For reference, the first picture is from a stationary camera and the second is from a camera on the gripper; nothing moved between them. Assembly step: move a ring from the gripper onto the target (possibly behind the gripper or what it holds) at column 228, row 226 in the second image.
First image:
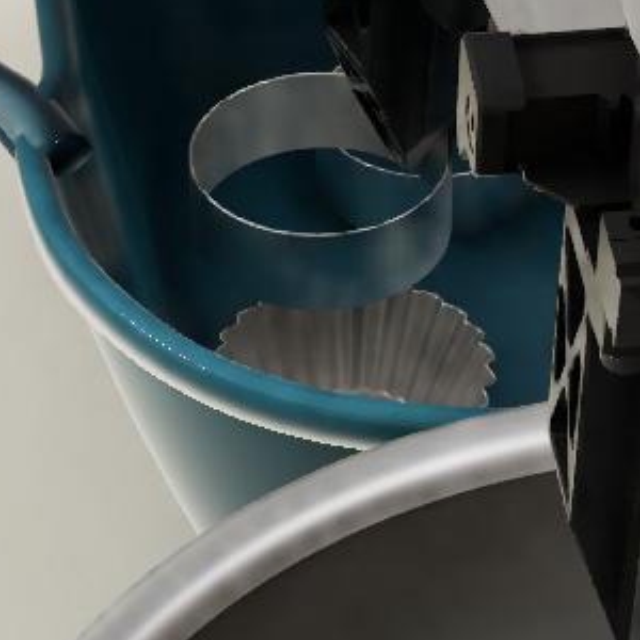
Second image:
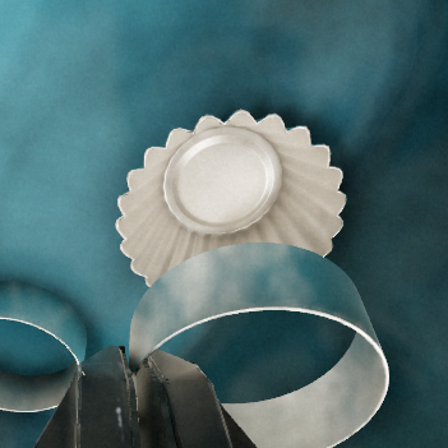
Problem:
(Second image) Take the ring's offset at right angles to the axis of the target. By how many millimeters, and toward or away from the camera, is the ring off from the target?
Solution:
7.4 mm away from the camera.

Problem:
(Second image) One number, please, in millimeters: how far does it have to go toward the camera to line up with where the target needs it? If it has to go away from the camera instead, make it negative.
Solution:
+7.4 mm
